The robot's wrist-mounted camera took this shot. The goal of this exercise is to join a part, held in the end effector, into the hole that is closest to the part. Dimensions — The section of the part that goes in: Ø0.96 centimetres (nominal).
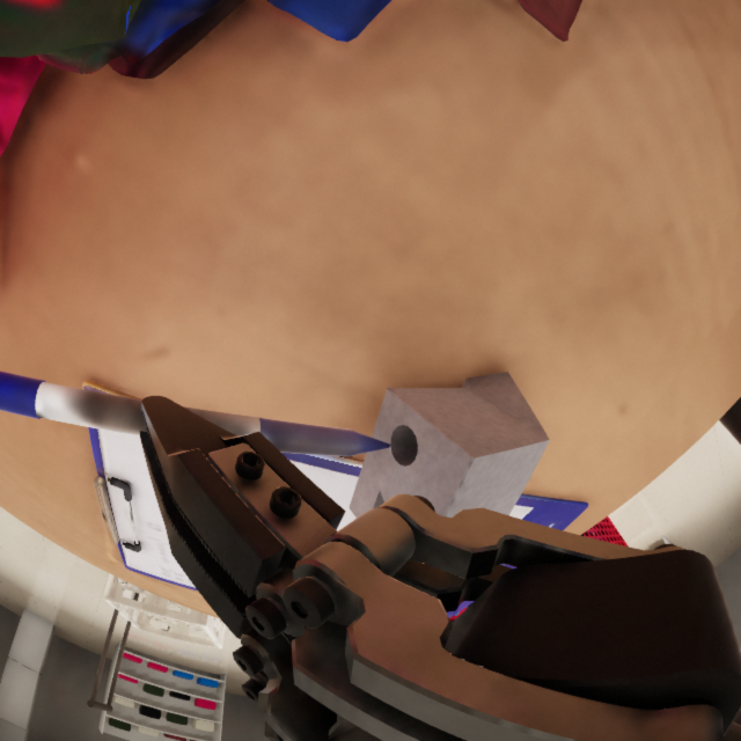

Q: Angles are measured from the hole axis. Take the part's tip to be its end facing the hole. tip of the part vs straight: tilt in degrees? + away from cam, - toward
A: -4°
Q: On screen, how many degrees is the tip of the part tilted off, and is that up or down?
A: 9°, down
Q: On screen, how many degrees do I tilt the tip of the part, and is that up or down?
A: 9°, up
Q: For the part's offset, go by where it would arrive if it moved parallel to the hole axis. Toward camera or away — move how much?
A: 6.8 mm toward the camera.
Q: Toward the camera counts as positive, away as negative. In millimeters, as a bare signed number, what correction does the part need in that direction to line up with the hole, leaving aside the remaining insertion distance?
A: 6.8
